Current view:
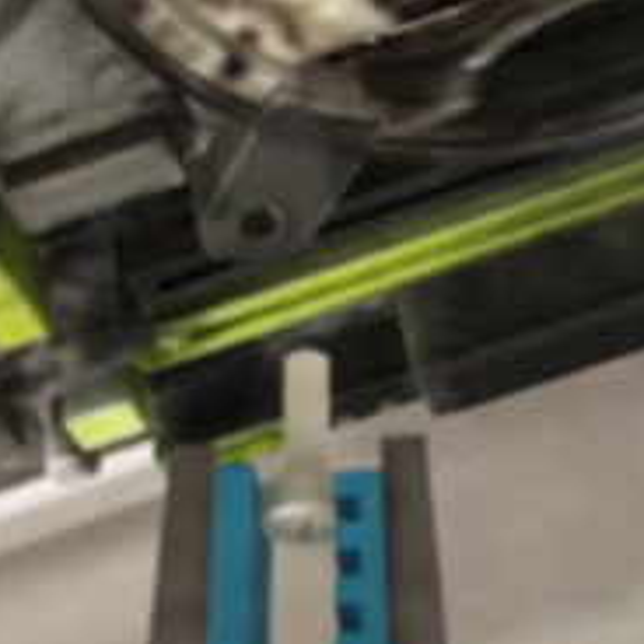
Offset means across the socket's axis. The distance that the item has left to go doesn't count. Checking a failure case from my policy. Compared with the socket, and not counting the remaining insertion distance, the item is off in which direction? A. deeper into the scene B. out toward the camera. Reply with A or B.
B
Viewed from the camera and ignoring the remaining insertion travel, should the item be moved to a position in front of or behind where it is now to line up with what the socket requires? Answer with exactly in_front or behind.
behind
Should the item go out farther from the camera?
Yes
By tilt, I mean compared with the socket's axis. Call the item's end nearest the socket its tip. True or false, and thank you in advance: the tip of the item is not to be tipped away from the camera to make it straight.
False
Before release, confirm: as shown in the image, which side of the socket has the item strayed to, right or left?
Right
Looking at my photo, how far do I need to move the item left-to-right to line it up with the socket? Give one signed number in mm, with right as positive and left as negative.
-2 mm
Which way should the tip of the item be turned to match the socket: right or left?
Left
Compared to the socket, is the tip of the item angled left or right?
Right.
